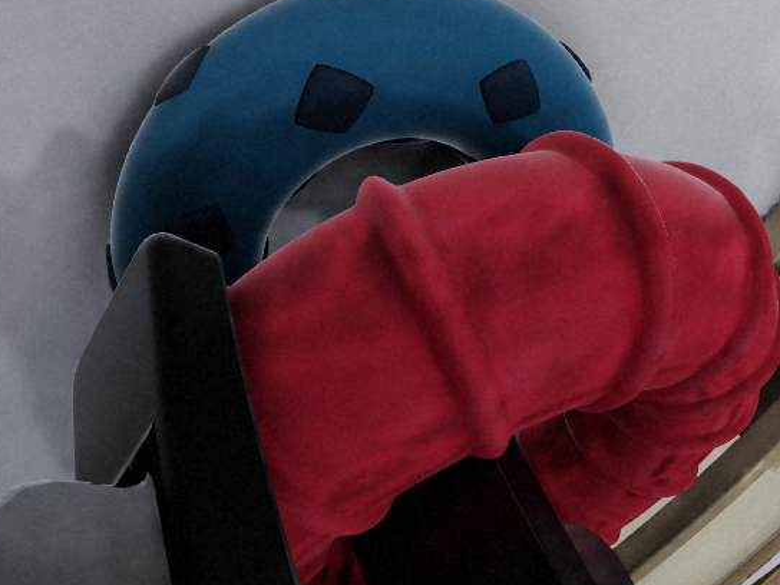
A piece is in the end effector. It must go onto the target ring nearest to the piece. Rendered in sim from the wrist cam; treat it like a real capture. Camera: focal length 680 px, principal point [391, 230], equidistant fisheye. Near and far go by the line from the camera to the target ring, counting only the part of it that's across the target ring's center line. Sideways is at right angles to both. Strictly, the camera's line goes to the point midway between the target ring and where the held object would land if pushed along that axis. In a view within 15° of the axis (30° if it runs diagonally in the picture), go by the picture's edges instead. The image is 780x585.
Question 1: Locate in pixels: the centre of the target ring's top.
[410, 292]

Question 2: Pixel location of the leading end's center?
[433, 374]

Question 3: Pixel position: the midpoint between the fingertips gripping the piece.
[258, 374]

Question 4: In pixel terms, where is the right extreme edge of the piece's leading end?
[667, 241]

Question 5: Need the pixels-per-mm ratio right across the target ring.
6.0

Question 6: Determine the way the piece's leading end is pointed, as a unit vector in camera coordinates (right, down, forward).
[-0.35, -0.65, 0.67]

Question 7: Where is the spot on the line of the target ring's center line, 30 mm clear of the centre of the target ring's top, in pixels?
[486, 417]

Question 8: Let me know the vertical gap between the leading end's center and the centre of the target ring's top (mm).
17.9

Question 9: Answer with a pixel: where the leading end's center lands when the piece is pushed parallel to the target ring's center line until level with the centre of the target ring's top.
[393, 304]

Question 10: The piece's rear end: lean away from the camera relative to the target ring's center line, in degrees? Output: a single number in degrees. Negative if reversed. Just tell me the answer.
12

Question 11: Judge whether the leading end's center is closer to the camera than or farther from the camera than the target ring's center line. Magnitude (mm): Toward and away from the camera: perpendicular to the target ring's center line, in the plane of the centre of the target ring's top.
0.5 mm farther

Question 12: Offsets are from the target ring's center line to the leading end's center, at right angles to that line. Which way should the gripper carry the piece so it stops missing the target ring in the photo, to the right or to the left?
It should carry it to the right.
